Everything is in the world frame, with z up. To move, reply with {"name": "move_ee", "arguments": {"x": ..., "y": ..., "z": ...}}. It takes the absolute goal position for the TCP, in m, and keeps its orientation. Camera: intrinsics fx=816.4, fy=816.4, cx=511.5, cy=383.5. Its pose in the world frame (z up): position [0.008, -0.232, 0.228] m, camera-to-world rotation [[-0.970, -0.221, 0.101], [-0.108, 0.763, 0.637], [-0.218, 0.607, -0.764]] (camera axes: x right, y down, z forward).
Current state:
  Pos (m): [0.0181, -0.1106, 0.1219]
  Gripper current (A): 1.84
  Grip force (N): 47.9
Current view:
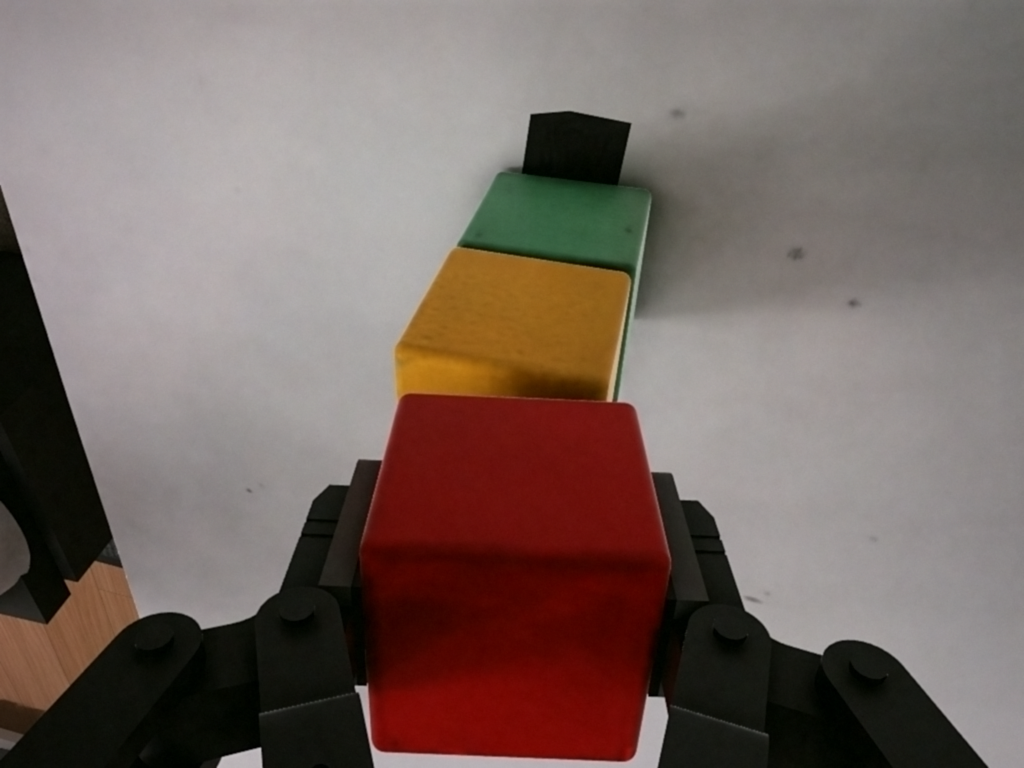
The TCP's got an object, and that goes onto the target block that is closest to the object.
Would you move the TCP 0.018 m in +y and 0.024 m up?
{"name": "move_ee", "arguments": {"x": 0.0181, "y": -0.0926, "z": 0.1459}}
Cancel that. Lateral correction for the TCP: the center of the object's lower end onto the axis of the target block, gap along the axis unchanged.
{"name": "move_ee", "arguments": {"x": 0.0254, "y": -0.1072, "z": 0.1219}}
